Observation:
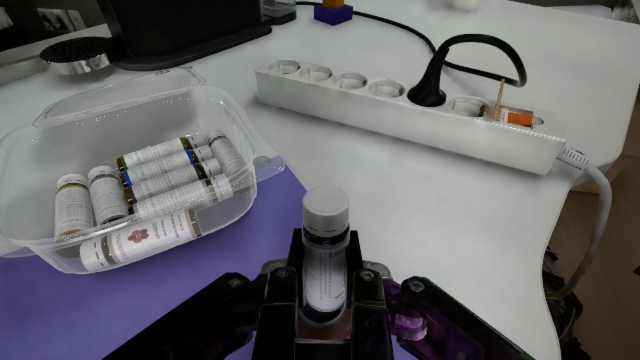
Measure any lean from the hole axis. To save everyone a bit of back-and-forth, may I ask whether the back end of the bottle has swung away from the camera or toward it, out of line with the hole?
Away
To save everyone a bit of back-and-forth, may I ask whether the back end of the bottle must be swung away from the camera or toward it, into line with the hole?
Toward
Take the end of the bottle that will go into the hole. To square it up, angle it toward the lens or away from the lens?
Away from the lens
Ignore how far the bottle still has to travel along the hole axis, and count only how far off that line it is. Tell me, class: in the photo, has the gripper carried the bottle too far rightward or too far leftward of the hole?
It has carried it too far rightward.
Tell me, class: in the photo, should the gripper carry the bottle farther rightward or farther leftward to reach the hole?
It should carry it farther leftward.
